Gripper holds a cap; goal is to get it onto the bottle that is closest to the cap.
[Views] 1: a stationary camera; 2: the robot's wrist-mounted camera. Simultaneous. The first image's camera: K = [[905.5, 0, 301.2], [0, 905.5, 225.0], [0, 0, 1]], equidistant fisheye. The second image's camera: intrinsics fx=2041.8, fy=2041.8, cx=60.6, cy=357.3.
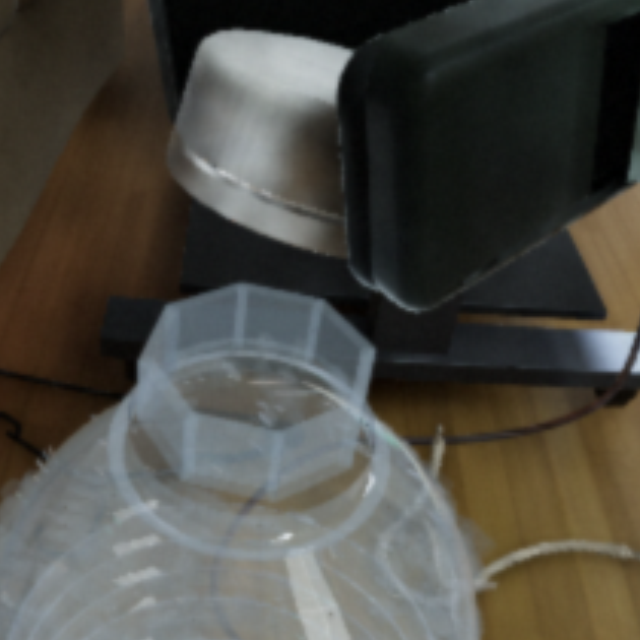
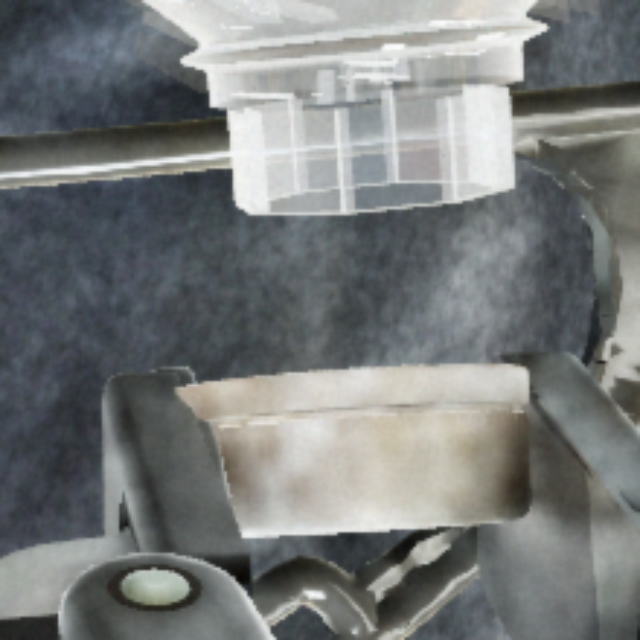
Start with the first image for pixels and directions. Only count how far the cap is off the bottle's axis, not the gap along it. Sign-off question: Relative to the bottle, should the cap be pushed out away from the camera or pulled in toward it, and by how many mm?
In toward the camera, 8.4 mm

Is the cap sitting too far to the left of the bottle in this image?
No

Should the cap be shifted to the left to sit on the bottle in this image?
Yes

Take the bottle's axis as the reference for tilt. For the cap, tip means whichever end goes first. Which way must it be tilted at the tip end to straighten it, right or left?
right

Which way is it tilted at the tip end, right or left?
left

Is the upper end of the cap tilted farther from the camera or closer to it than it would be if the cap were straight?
farther

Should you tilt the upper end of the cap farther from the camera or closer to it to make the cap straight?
closer

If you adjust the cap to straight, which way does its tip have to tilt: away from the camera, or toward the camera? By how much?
Away from the camera, 11 degrees
